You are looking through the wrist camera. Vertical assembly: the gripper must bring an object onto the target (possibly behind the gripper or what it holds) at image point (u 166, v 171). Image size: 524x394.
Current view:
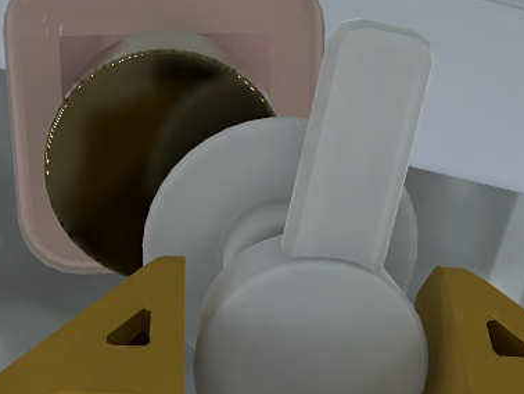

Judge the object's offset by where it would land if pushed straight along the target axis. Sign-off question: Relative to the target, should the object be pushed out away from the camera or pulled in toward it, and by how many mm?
In toward the camera, 9.3 mm

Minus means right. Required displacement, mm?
16.4 mm

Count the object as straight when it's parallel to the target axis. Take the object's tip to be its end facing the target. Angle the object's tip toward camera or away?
away
